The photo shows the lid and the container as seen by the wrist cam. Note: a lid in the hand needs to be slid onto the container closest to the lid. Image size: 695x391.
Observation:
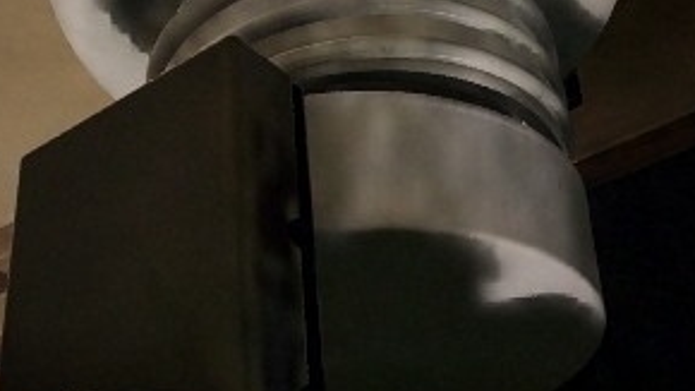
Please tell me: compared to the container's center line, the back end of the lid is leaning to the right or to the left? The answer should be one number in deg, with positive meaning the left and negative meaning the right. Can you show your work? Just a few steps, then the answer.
Leading end at (349, 239)
10 mm back along its center line: (357, 345)
If it were straight, that would be at (358, 344)
The difference has a component of 1.7 px to the left
At about 12.48 px/mm, that's 1.7 / 12.48 = 0.1 mm
Its back end leans asin(0.1 / 10) = 1° that way, so its leading end points to the right
=> 1
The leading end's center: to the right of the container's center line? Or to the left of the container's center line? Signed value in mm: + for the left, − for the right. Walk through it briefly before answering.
Leading end at (349, 239), container at (364, 203)
Gap along the axis ≈ 2.3 mm
Pushed straight on, it lands at (347, 216)
Its miss has a component of 17.9 px to the left
Scale that way ≈ 11.74 px/mm
Offset = 17.9 / 11.74 = 1.5 mm
=> 1.5
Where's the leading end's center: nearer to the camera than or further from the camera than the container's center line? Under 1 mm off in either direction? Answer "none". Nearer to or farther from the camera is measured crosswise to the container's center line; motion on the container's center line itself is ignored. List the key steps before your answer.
Leading end at (349, 239), container at (364, 203)
Gap along the axis ≈ 2.3 mm
Pushed straight on, it lands at (347, 216)
Its miss has a component of 11.1 px further from the camera
Scale that way ≈ 6.51 px/mm
Offset = 11.1 / 6.51 = 1.7 mm
=> further
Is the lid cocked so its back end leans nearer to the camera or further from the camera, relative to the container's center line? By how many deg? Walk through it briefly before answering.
Leading end at (349, 239)
10 mm back along its center line: (357, 345)
If it were straight, that would be at (358, 344)
The difference has a component of 0.9 px further from the camera
At about 5.58 px/mm, that's 0.9 / 5.58 = 0.2 mm
Its back end leans asin(0.2 / 10) = 1° that way, so its leading end points nearer to the camera
=> further, 1 deg
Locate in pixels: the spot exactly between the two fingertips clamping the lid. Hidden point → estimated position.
(330, 229)
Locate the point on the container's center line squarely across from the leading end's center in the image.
(366, 226)
